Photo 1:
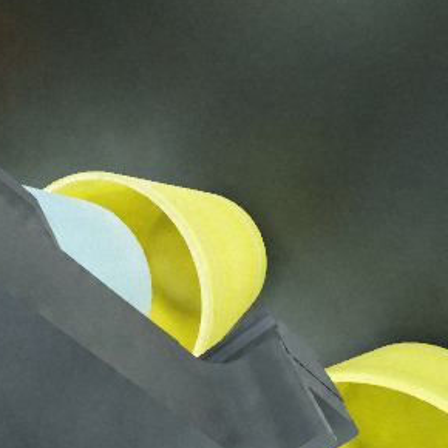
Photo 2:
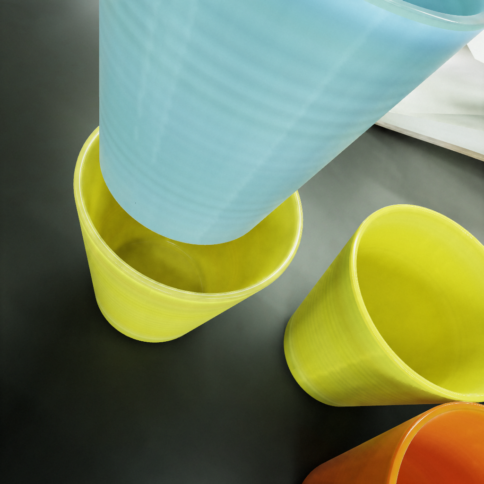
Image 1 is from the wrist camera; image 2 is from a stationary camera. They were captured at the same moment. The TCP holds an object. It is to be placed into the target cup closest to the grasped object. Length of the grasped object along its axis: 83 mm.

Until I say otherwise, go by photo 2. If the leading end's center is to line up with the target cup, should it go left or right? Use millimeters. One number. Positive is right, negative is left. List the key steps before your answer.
Leading end at (187, 173), target cup at (198, 190)
Gap along the axis ≈ 5.3 mm
Pushed straight in, it lands at (183, 183)
Its miss has a component of 16.8 px left
Scale that way ≈ 3.05 px/mm
Offset = 16.8 / 3.05 = 5.5 mm
So: 5.5
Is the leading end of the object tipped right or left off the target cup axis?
left
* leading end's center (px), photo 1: (74, 284)
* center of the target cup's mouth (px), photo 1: (96, 292)
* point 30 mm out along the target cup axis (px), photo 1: (39, 311)
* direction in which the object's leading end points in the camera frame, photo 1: [0.53, -0.05, 0.85]
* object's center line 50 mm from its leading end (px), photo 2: (252, 38)
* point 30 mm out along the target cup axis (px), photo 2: (227, 128)
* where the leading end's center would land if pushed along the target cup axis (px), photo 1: (84, 282)
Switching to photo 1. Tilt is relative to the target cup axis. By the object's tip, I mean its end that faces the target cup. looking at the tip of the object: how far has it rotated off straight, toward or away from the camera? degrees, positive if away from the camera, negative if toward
+5°
